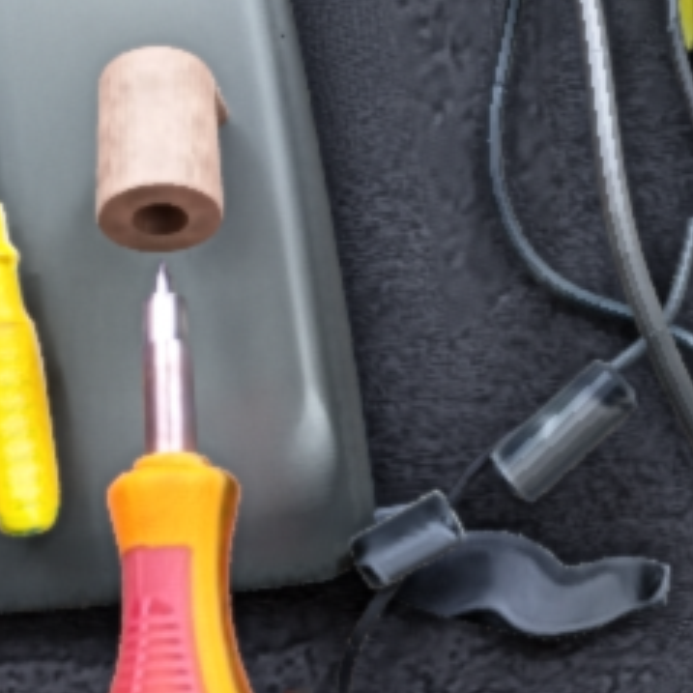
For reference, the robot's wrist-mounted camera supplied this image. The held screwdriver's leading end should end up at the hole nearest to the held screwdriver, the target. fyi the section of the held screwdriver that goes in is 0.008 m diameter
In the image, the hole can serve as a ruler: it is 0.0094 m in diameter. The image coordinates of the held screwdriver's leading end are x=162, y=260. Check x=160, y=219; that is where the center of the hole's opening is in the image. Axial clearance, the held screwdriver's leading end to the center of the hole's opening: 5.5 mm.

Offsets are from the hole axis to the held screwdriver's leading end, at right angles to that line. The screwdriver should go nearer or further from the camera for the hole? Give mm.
Nearer, 4 mm.
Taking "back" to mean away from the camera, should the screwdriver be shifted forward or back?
forward
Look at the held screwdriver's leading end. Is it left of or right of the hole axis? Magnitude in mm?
0 mm
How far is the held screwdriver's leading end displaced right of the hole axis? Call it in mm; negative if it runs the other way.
0
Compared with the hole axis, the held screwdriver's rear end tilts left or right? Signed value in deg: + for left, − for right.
-1
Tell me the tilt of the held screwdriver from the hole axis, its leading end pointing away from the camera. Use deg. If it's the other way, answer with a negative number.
-1
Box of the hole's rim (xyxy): [131, 203, 188, 235]
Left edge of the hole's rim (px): x=131, y=220
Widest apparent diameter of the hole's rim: 58 px
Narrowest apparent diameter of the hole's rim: 32 px
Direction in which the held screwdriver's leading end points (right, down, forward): [-0.03, -0.88, 0.48]
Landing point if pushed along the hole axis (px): x=161, y=232
